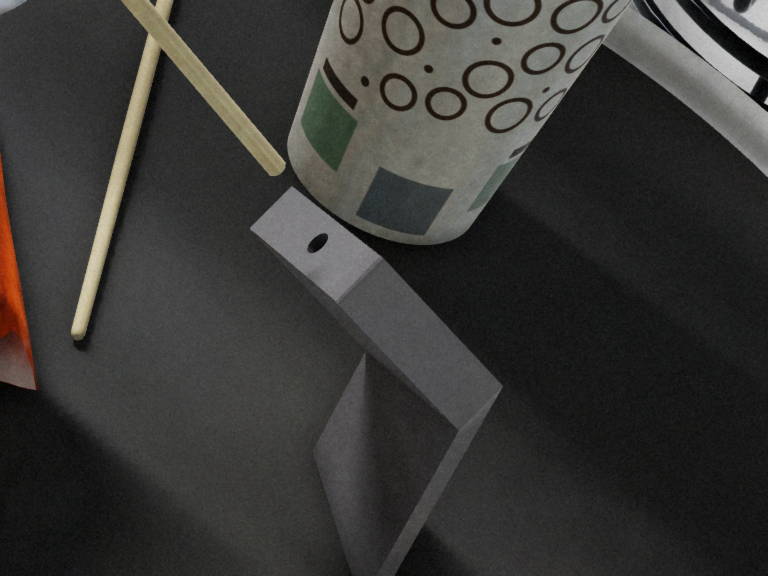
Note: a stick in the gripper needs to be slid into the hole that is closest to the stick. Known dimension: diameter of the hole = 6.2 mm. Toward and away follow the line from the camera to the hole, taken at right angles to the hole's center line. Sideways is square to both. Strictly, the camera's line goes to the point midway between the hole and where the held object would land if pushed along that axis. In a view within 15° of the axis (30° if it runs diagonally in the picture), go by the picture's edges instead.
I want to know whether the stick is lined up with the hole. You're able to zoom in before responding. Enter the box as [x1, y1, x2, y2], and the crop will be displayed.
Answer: [180, 70, 390, 280]
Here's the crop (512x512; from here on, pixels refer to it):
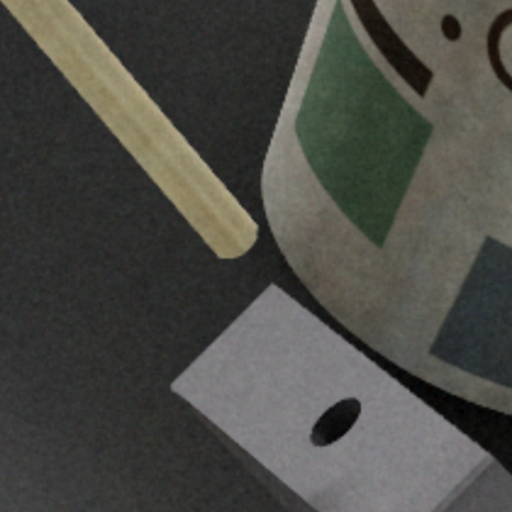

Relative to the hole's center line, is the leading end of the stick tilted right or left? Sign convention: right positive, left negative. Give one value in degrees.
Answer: -3

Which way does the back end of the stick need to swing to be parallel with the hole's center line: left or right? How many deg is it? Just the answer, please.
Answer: 3 degrees left

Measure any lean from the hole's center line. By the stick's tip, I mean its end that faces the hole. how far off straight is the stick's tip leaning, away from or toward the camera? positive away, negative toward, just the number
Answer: +3°

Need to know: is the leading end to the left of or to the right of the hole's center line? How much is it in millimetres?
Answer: 5.1 mm right

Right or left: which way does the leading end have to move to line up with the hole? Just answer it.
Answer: Left
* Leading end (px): [240, 244]
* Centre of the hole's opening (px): [335, 422]
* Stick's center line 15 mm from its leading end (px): [150, 137]
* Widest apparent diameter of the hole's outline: 64 px
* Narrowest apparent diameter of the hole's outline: 30 px
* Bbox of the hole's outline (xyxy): [310, 397, 361, 447]
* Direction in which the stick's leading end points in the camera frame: [0.55, 0.65, 0.53]
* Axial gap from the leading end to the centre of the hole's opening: 21.1 mm
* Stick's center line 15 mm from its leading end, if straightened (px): [142, 139]
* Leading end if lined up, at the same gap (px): [200, 280]
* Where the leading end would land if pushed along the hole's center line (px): [374, 386]
